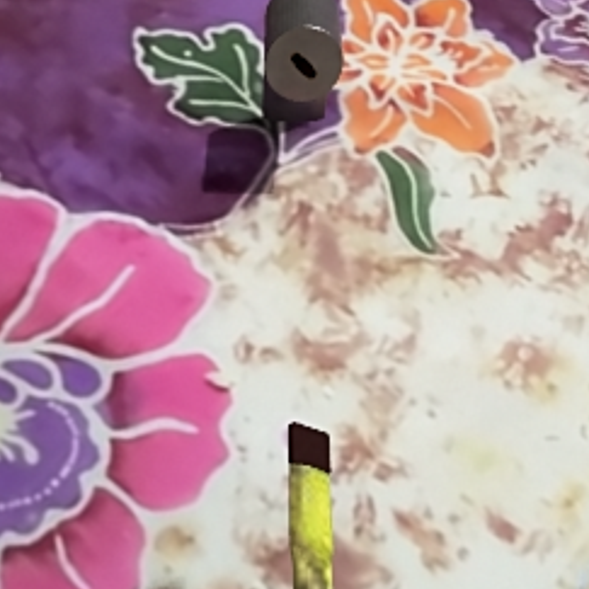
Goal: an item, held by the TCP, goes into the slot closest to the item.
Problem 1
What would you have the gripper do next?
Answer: Move the item 2.0 mm to the right and 3.2 mm further from the camera. Then push it straight in.
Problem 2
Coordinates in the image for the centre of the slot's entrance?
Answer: (303, 66)
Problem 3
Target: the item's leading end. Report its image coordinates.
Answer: (308, 428)
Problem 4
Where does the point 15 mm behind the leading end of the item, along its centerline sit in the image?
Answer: (310, 494)
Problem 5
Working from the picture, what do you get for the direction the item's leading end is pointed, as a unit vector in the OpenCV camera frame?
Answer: [0.03, -0.83, 0.55]
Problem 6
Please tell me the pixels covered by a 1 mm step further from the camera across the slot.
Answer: 2.8
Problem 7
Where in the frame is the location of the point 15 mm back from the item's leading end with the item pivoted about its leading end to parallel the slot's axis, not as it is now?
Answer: (310, 494)
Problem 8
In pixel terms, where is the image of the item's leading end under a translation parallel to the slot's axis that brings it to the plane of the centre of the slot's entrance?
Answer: (297, 57)
